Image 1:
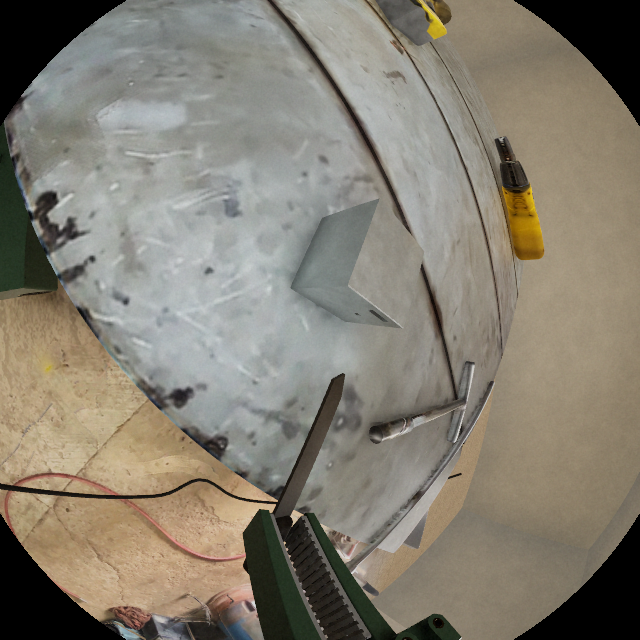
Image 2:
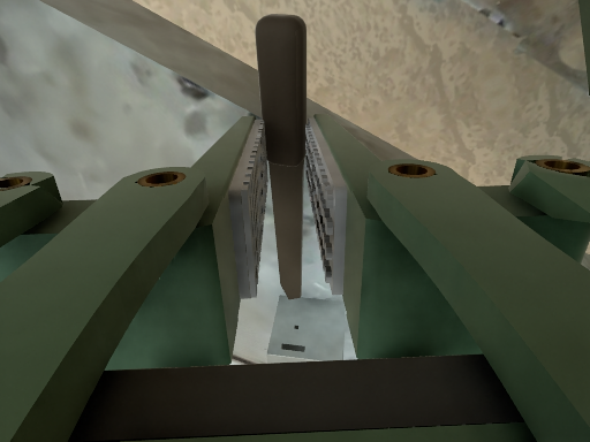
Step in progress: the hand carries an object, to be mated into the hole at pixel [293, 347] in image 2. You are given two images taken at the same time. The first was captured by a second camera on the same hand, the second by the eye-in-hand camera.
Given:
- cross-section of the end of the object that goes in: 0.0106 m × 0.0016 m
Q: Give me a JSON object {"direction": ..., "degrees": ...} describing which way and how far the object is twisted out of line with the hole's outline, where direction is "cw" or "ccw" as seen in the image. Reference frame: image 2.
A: {"direction": "cw", "degrees": 11}

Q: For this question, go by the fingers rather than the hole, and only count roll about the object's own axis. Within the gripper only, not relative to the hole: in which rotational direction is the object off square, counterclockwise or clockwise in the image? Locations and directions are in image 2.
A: Clockwise

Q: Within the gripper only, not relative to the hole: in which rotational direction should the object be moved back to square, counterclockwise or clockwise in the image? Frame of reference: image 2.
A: Counterclockwise

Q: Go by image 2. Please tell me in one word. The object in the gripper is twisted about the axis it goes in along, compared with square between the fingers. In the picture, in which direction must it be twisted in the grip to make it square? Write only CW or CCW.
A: CCW

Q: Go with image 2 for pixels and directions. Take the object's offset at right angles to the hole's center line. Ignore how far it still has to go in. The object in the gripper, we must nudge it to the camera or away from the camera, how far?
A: To the camera, 10 mm.

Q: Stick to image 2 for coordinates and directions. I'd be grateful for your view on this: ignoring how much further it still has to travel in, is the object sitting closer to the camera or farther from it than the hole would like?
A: farther

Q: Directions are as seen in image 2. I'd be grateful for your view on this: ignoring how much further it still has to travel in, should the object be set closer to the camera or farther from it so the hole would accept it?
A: closer
